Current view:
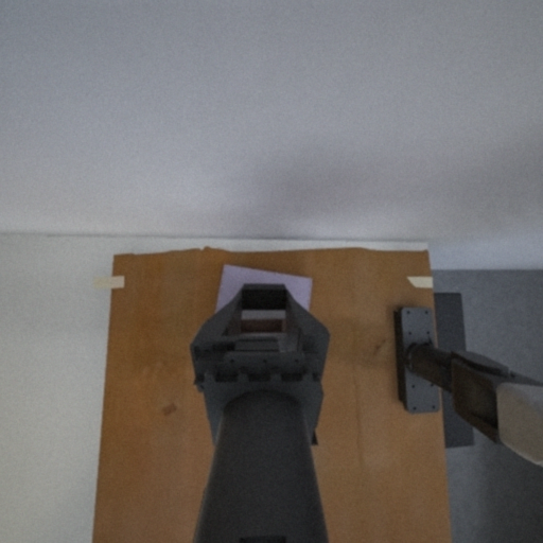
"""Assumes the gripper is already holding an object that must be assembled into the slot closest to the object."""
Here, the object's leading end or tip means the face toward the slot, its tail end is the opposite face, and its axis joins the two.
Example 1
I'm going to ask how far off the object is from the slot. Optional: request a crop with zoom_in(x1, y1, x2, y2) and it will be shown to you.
zoom_in(220, 250, 330, 360)
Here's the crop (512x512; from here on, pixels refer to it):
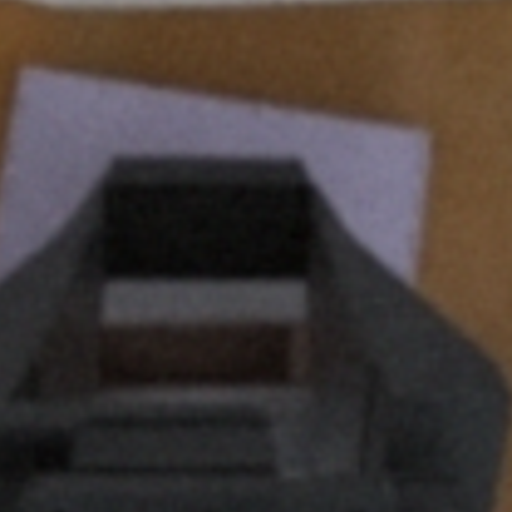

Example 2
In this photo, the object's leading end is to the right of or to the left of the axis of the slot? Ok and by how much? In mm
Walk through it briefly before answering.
Leading end at (206, 263), slot at (197, 352)
Gap along the axis ≈ 22.9 mm
Pushed straight in, it lands at (204, 339)
Its miss has a component of 7.1 px right
Scale that way ≈ 3.82 px/mm
Offset = 7.1 / 3.82 = 1.9 mm
Answer: Right, 1.9 mm

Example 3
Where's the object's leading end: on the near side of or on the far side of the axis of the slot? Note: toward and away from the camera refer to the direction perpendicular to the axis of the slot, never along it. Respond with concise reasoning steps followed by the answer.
Leading end at (206, 263), slot at (197, 352)
Gap along the axis ≈ 22.9 mm
Pushed straight in, it lands at (204, 339)
Its miss has a component of 14.0 px to the far side
Scale that way ≈ 2.49 px/mm
Offset = 14.0 / 2.49 = 5.6 mm
Answer: Far side

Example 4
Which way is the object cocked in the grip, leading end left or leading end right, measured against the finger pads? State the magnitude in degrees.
0 degrees

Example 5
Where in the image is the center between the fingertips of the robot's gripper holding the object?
(211, 198)

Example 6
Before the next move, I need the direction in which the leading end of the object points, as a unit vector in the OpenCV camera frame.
[-0.03, 0.95, 0.30]
